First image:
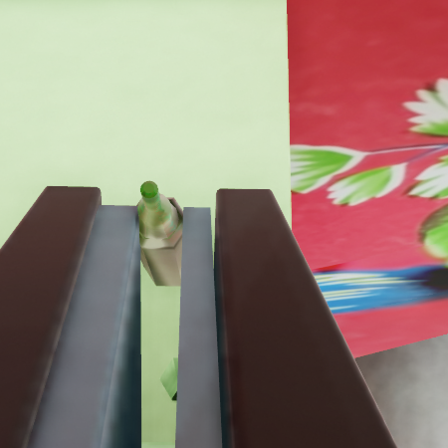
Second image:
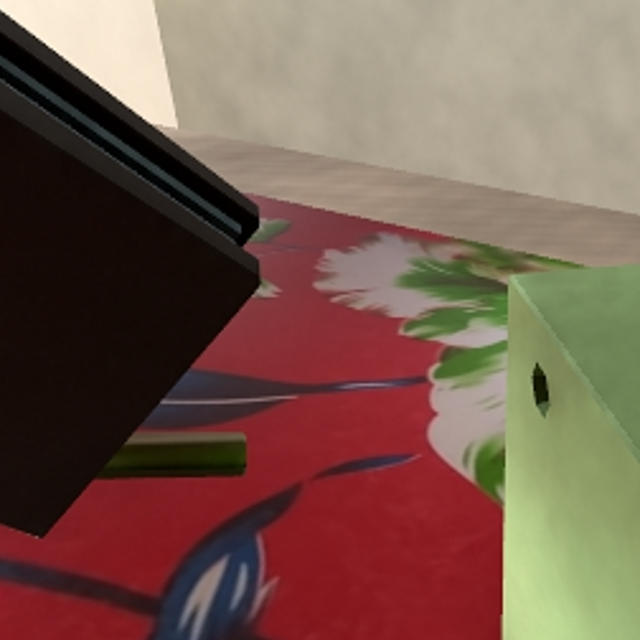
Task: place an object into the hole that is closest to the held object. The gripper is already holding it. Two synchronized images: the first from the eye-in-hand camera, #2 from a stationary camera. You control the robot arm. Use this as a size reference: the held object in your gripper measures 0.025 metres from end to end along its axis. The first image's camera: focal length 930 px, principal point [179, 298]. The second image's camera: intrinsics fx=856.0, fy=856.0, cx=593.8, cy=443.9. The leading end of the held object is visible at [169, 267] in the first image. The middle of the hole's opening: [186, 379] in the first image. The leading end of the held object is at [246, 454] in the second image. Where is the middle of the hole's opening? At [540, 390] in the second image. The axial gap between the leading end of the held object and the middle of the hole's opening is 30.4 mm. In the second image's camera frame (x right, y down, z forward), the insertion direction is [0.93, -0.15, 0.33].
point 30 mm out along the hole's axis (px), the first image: [171, 297]
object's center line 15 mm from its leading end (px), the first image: [159, 226]
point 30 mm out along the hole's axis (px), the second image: [245, 429]
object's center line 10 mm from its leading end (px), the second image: [130, 455]
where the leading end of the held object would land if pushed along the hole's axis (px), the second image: [540, 412]
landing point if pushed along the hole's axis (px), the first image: [184, 357]
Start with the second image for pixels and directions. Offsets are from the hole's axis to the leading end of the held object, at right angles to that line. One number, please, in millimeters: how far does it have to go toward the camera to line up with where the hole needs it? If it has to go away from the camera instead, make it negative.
+1.3 mm
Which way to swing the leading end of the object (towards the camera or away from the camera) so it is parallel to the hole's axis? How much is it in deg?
5° towards
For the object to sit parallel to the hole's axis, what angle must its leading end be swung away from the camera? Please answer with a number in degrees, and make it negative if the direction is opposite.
-5
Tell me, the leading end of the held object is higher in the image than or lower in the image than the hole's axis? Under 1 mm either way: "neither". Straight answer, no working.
lower
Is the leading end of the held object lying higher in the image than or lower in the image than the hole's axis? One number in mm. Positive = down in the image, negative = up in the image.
+2.4
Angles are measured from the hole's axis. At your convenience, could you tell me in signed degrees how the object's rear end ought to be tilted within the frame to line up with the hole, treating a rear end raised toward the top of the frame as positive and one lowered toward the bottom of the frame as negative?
-8°
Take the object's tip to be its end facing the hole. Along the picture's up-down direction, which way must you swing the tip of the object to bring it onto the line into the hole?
Upward
